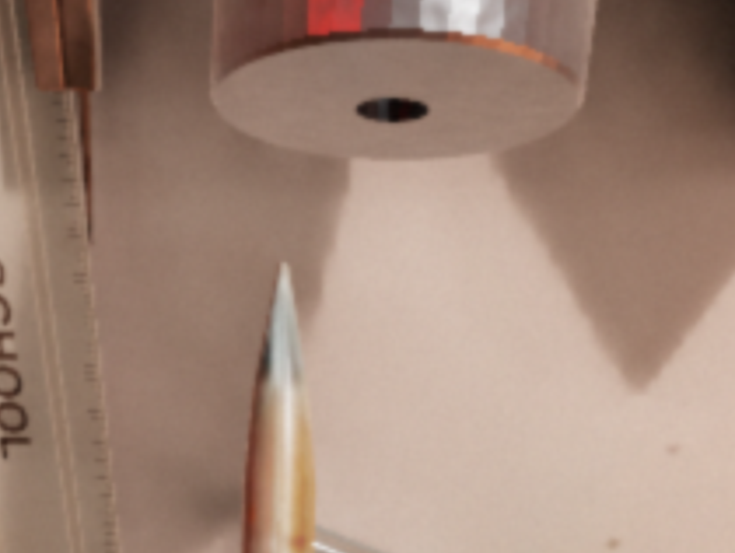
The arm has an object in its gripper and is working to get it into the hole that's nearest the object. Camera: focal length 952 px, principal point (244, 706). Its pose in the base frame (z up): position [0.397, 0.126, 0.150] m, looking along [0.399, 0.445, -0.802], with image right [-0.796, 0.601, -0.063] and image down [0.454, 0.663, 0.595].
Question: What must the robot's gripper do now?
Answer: Swing the object's rear end 3 deg left and 12 deg away from the camera, pivoting on its leading end. Shift the object 9.8 mm right and 4.6 mm away from the camera. Then slide it straight in.
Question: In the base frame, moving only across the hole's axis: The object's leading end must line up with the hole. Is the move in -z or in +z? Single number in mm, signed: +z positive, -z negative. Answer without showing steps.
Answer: -4.1
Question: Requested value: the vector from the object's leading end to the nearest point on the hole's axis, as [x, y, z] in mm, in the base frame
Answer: [-6.8, 7.4, -4.1]
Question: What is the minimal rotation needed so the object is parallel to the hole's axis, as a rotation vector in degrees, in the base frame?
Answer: [-9, 8, -2]
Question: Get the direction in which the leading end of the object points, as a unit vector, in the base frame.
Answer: [-0.49, -0.68, -0.54]
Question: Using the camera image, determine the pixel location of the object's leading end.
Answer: (282, 264)
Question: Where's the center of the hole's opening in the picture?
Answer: (392, 110)
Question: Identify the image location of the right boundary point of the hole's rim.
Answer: (429, 111)
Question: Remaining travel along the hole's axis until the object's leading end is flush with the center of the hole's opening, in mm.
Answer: 15.1 mm
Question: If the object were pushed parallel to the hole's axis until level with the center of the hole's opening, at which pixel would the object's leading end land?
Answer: (292, 91)
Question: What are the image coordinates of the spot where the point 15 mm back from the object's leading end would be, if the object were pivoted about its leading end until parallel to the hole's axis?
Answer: (274, 422)
